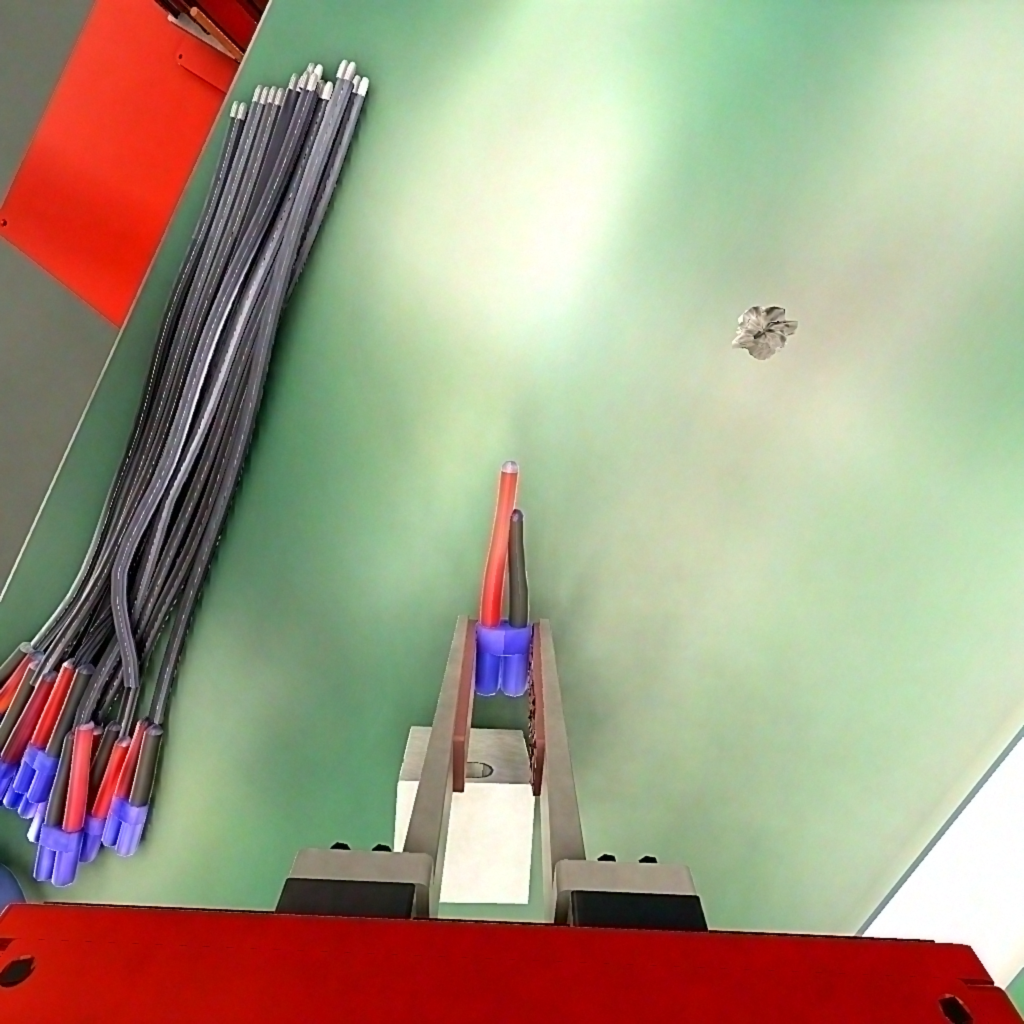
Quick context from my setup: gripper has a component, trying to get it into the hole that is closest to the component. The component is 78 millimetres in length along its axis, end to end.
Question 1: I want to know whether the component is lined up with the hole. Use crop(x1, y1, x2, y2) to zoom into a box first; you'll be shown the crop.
crop(290, 550, 670, 930)
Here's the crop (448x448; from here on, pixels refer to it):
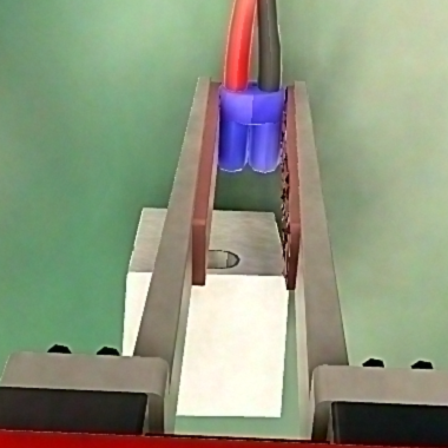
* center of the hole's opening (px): [200, 258]
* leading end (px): [247, 164]
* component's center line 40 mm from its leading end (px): [255, 34]
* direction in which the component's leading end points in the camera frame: [-0.06, 0.95, 0.29]
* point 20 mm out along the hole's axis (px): [205, 186]
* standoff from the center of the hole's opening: 24 mm
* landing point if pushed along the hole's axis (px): [242, 248]
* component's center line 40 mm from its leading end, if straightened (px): [256, 23]

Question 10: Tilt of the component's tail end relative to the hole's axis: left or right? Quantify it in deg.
0 deg

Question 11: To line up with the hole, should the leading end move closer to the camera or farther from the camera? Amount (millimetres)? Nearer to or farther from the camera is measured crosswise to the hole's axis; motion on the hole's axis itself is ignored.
closer, 8 mm

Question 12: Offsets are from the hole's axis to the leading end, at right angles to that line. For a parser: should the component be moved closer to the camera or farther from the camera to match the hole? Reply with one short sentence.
It should be moved closer to the camera.

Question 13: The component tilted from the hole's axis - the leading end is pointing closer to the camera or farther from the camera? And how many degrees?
farther, 16 deg
